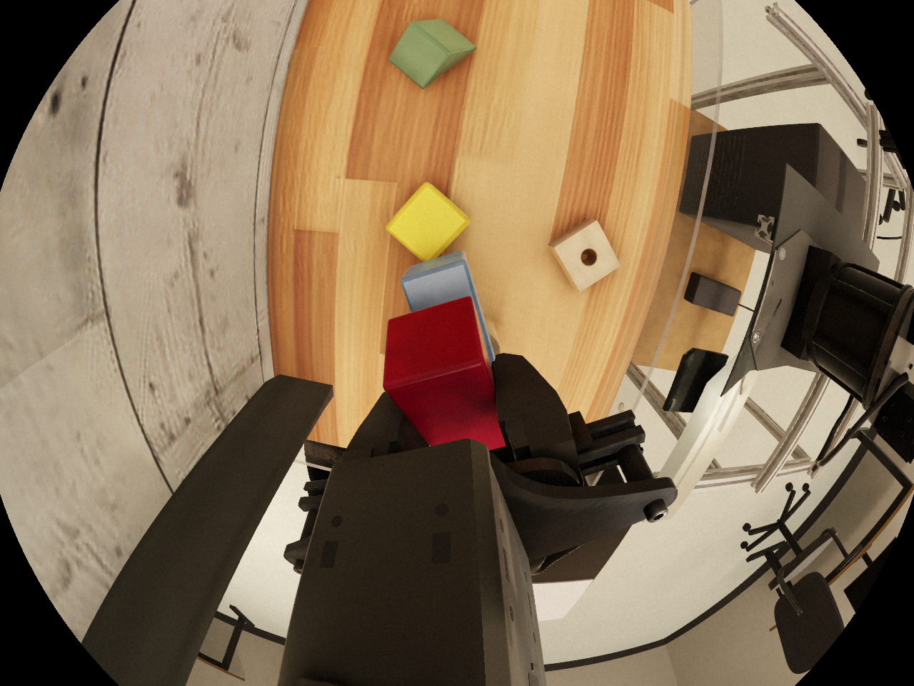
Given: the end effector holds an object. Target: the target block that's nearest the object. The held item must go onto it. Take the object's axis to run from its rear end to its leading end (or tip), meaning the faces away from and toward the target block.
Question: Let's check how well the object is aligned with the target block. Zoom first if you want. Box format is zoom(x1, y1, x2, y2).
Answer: zoom(280, 190, 550, 460)
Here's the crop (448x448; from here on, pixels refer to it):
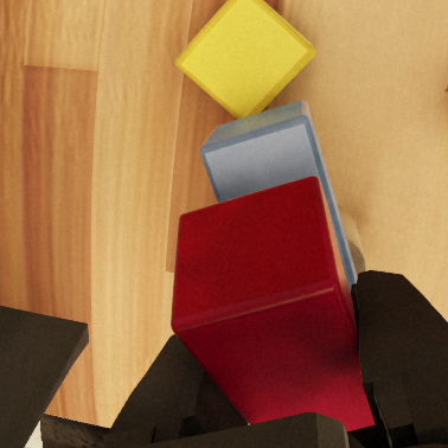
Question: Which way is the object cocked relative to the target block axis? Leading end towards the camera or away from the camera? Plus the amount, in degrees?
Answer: 22° towards
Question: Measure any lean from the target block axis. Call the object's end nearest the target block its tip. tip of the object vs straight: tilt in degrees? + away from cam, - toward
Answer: -22°
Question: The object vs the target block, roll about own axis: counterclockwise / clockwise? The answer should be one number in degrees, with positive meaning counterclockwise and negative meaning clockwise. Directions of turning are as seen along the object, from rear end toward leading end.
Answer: 0
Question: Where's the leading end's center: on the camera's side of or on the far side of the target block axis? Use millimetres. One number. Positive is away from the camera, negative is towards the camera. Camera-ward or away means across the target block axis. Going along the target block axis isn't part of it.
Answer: +5.0
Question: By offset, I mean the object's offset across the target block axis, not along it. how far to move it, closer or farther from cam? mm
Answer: closer, 5.0 mm
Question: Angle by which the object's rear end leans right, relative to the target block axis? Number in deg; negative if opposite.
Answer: +7
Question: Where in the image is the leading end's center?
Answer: (288,284)
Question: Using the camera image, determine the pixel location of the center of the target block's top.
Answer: (288,244)
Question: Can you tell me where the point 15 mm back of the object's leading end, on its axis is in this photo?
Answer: (294,337)
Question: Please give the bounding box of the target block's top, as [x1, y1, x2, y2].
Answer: [195, 114, 369, 352]
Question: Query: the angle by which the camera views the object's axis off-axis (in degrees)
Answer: 50
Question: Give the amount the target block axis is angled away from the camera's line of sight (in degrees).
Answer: 23
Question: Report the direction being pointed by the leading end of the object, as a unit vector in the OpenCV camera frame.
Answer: [-0.10, -0.72, 0.69]
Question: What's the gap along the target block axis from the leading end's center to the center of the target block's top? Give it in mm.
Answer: 12.4 mm
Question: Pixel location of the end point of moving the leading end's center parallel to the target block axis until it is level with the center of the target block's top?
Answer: (289,262)
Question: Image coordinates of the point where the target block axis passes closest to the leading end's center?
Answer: (287,265)
